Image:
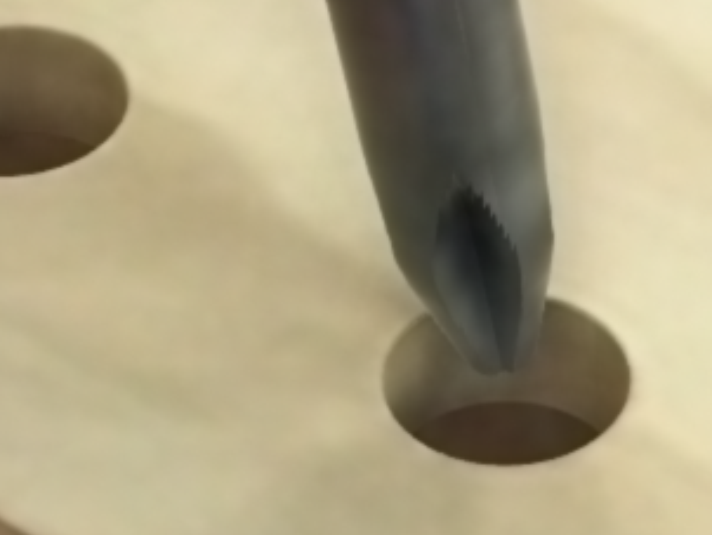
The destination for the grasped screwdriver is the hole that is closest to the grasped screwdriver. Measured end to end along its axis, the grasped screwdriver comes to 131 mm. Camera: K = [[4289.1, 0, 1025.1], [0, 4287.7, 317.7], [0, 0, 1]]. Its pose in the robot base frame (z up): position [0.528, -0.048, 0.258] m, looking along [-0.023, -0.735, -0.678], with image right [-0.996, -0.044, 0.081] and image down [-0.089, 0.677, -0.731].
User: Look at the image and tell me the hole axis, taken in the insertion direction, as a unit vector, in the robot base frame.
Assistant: [0.00, 0.00, -1.00]
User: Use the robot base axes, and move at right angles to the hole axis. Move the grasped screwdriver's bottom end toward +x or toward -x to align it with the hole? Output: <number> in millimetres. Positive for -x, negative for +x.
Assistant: 0
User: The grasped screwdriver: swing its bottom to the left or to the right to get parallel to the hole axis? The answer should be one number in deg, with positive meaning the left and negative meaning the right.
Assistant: 8
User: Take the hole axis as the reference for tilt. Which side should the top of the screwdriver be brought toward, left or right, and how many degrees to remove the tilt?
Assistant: Right, 8°
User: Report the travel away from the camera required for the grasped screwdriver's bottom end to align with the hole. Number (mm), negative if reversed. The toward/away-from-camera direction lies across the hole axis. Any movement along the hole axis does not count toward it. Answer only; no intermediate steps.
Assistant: 1
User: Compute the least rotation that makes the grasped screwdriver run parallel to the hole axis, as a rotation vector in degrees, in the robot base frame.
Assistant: [6, -8, 0]
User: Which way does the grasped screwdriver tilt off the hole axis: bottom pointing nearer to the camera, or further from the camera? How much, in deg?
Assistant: Further, 5°
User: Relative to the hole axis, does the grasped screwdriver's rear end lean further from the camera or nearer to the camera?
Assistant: Nearer
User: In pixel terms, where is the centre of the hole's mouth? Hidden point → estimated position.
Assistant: (506, 375)
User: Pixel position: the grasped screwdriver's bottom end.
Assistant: (501, 353)
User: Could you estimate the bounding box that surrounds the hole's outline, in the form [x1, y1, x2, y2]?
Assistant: [383, 293, 628, 462]
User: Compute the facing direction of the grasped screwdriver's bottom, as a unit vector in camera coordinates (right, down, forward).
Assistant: [0.06, 0.67, 0.74]
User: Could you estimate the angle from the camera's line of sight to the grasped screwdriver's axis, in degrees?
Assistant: 42°
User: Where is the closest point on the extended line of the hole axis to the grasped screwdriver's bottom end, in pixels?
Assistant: (506, 347)
